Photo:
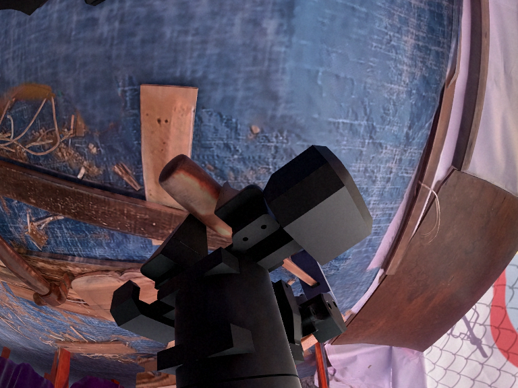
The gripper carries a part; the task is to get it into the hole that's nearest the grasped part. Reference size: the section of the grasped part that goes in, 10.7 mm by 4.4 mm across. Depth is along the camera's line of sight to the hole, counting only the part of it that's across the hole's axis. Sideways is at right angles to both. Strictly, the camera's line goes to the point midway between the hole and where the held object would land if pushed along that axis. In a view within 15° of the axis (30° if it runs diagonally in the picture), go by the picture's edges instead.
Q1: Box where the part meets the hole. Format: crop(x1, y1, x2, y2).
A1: crop(260, 230, 360, 330)
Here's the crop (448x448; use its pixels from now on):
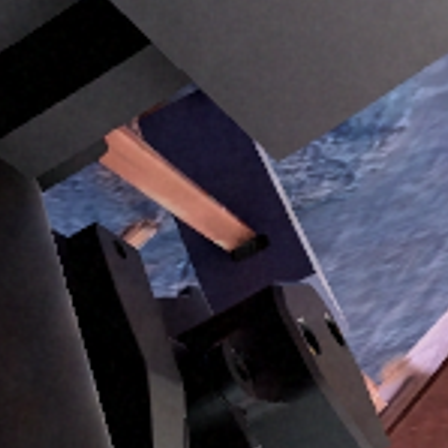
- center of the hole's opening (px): (250, 247)
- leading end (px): (242, 242)
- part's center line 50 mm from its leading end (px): (171, 186)
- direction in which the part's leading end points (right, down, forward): [0.57, 0.59, 0.58]
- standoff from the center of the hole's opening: 1.9 mm
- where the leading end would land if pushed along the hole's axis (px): (244, 245)
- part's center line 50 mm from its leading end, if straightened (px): (191, 165)

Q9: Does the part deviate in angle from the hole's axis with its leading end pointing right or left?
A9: right

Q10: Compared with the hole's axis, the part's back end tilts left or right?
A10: left

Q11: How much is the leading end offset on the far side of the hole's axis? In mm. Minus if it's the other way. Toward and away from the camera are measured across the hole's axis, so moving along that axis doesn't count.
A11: 2.1

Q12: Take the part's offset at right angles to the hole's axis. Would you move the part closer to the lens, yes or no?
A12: Yes

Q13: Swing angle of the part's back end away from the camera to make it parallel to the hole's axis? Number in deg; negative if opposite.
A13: 2

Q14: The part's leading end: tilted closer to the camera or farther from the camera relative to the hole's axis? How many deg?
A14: farther, 2°
